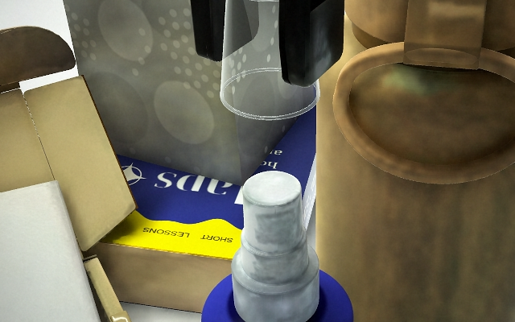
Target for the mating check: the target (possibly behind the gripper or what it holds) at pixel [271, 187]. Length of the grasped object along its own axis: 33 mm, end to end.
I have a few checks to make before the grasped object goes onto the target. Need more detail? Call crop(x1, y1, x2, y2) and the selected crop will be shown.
crop(80, 0, 380, 300)
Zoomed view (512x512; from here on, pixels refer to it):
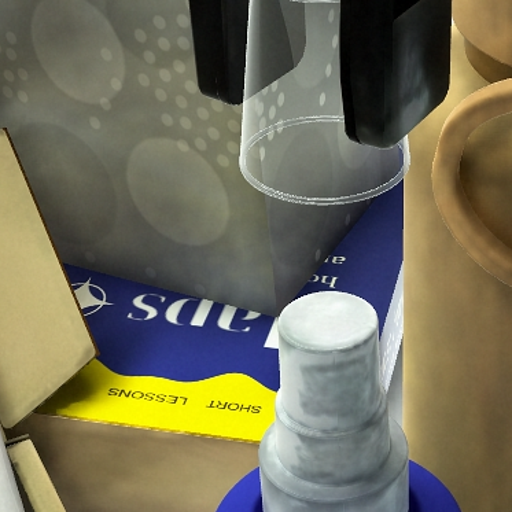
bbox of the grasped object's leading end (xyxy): [239, 119, 410, 206]
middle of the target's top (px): (327, 319)
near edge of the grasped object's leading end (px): (326, 206)
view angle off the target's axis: 53°
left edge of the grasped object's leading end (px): (239, 162)
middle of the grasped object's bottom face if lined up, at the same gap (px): (322, 168)
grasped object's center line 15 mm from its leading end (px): (323, 76)
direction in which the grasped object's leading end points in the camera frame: [0.02, 0.82, 0.57]
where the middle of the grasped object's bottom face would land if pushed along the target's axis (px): (330, 311)

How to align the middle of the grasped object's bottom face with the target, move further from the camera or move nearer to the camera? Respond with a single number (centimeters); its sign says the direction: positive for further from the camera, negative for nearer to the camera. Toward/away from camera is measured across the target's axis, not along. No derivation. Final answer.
-0.2

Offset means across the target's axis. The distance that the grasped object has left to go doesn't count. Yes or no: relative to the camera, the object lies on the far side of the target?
Yes

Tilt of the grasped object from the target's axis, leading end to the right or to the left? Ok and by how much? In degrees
1° left

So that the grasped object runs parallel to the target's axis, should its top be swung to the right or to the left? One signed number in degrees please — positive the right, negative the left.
-1
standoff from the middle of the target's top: 3.0 cm
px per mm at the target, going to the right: 5.8
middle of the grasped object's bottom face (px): (324, 160)

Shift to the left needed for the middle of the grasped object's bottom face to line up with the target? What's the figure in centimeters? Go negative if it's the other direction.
0.0
